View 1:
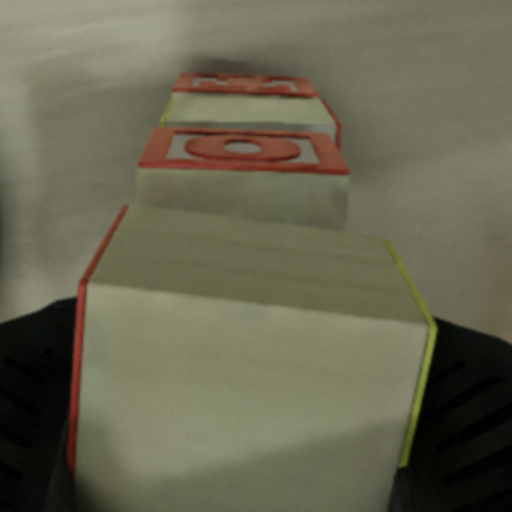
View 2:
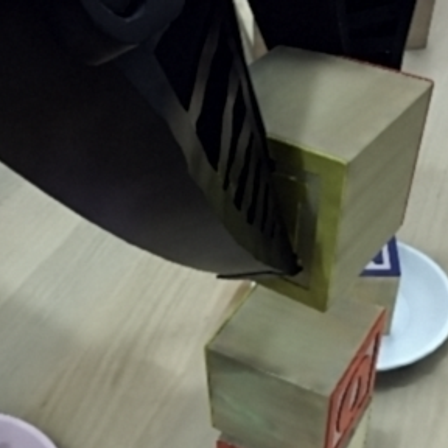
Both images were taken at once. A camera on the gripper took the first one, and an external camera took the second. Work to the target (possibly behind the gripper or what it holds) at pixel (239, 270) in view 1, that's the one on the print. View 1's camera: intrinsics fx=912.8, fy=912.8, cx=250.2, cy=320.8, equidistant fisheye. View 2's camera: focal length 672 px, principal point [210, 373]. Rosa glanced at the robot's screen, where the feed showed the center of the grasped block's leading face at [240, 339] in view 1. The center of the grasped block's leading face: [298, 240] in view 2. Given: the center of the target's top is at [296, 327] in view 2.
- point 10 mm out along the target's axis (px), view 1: [240, 295]
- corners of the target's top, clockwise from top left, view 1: [135, 161], [351, 169], [334, 372], [135, 366]
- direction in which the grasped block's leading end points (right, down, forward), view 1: [0.00, -0.35, 0.94]
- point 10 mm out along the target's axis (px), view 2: [298, 292]
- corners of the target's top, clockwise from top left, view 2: [266, 267], [388, 308], [333, 398], [202, 346]
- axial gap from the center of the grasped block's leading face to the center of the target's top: 22.9 mm
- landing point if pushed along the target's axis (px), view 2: [294, 326]
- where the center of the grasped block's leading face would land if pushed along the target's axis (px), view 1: [238, 275]
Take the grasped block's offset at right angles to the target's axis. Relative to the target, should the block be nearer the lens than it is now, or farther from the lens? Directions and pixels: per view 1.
Nearer
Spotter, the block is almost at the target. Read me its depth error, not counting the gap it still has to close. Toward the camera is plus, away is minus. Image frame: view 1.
-0.6 mm
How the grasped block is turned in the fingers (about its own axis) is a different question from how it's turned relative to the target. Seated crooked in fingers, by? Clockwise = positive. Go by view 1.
+7.4°
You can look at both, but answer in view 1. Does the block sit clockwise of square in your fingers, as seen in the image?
Yes
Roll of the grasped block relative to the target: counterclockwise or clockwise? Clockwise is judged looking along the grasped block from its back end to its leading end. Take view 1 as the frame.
clockwise
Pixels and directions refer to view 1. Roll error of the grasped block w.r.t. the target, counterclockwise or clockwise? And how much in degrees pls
5.2 deg clockwise
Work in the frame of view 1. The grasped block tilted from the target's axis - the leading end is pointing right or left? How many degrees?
0.9 deg right
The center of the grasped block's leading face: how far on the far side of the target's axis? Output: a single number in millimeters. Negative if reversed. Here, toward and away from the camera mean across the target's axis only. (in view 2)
0.3
